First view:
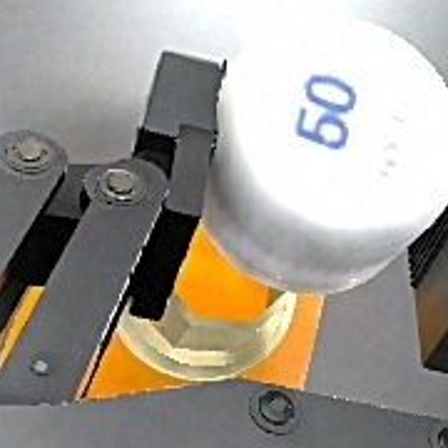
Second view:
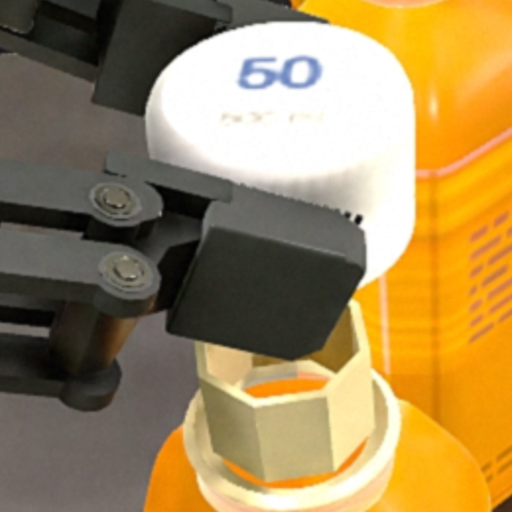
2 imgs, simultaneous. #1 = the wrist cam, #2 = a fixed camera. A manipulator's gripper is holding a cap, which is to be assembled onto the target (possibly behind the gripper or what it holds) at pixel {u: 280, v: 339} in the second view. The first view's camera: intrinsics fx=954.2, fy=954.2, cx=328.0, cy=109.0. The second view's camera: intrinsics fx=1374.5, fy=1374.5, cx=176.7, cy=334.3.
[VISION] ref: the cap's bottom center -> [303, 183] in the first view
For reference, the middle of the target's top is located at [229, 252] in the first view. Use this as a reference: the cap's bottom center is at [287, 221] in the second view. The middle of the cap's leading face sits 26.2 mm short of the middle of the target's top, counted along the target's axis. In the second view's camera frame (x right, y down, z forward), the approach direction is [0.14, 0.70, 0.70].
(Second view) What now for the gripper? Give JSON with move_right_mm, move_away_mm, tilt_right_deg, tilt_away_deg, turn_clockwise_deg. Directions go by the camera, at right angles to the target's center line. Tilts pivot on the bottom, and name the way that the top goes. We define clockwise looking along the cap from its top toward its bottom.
{"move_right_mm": -2.9, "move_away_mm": 4.7, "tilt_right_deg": -1, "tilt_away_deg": -1, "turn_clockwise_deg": 0}
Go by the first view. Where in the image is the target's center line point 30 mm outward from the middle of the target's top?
[277, 187]
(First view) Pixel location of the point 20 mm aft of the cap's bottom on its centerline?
[348, 122]
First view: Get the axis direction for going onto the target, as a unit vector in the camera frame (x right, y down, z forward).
[-0.30, 0.42, 0.86]
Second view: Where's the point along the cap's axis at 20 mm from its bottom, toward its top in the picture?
[276, 92]
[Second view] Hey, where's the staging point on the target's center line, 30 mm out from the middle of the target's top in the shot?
[259, 178]
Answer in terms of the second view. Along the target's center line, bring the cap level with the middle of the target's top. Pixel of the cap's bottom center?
[303, 360]
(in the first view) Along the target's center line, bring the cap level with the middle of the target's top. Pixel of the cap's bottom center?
[258, 239]
